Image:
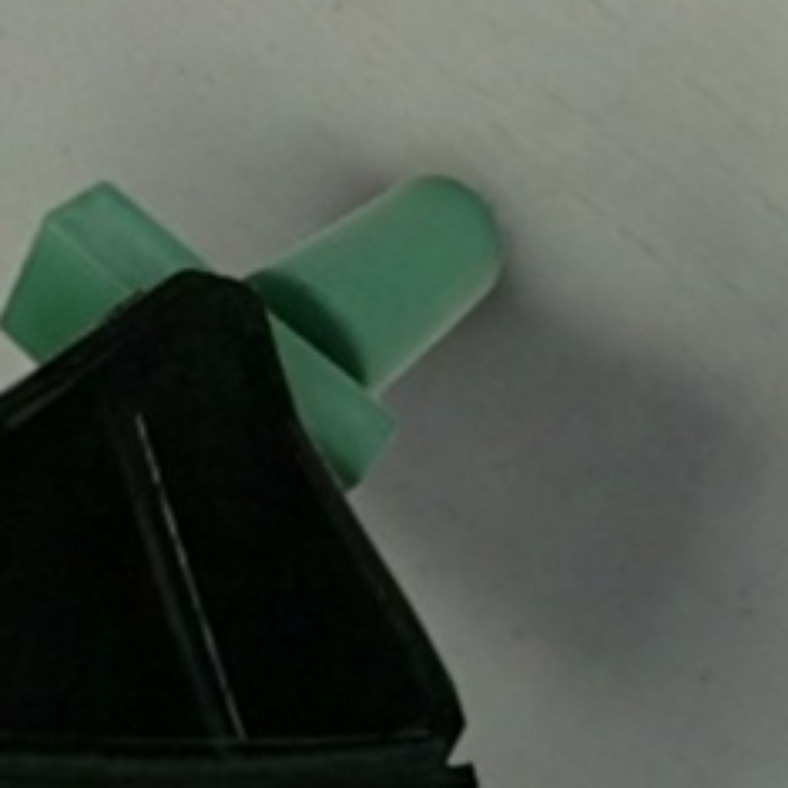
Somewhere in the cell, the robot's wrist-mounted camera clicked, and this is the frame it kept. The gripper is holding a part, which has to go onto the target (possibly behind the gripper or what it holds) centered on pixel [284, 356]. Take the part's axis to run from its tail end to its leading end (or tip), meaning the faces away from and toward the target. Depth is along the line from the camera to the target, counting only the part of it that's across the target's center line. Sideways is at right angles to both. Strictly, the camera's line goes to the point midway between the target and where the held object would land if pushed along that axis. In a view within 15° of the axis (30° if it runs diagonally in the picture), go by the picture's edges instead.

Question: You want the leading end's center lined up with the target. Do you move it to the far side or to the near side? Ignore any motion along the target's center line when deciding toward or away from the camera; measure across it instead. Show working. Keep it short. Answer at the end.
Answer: Leading end at [213, 349], target at [284, 356]
Gap along the axis ≈ 9.5 mm
Pushed straight on, it lands at [247, 328]
Its miss has a component of 14.6 px to the far side
Scale that way ≈ 4.33 px/mm
Offset = 14.6 / 4.33 = 3.4 mm
Final answer: Near side
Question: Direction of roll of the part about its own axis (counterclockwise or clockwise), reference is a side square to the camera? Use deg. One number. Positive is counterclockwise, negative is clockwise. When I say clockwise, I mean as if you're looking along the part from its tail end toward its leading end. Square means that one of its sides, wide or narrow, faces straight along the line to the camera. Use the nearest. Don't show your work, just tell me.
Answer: 8
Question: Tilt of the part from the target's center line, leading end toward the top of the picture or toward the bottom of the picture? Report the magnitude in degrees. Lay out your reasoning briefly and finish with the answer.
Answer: Leading end at [213, 349]
10 mm back along its center line: [179, 381]
If it were straight, that would be at [174, 373]
The difference has a component of 9.2 px toward the bottom of the picture
At about 6.34 px/mm, that's 9.2 / 6.34 = 1.5 mm
Its tail end leans asin(1.5 / 10) = 9° that way, so its leading end points toward the top of the picture
Final answer: Up, 9°
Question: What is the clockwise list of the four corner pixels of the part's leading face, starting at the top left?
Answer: [107, 172], [407, 417], [313, 509], [52, 286]
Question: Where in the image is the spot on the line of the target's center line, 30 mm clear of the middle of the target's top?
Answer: [168, 435]
